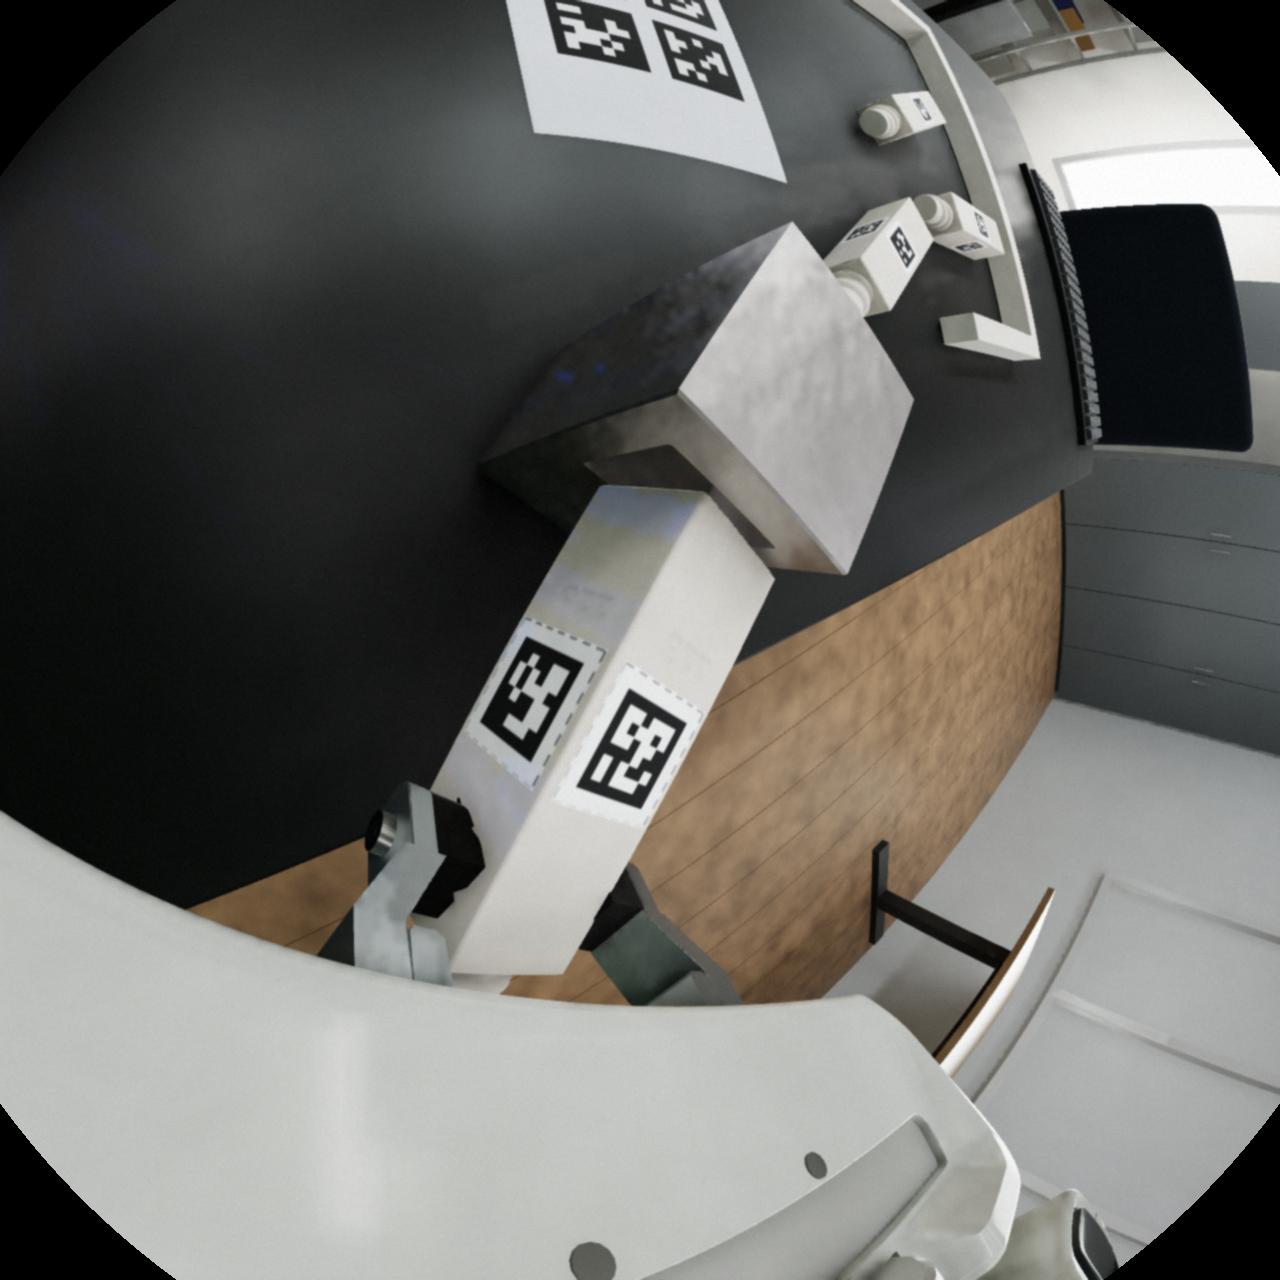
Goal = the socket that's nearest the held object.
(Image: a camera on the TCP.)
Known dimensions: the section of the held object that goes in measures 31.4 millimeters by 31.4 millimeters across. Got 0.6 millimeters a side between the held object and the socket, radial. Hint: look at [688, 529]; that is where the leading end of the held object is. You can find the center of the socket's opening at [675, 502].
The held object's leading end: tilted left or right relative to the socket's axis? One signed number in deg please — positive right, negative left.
0
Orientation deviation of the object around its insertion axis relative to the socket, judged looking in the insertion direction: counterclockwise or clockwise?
clockwise
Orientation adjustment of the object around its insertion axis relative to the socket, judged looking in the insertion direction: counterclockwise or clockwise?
counterclockwise
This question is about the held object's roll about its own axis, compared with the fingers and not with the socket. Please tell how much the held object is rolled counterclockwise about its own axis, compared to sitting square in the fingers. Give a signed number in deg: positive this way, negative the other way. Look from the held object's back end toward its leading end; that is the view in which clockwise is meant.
-10
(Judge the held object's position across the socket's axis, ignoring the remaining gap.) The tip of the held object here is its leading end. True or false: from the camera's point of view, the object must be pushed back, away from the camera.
False
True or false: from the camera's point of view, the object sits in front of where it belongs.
False
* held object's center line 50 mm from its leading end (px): [577, 734]
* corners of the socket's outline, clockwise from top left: [582, 463], [670, 443], [776, 548], [679, 543]
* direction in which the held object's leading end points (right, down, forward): [0.47, -0.87, 0.14]
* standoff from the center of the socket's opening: 1.6 mm
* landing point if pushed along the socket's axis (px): [692, 523]
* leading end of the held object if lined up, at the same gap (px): [672, 508]
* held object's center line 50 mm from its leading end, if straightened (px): [577, 734]
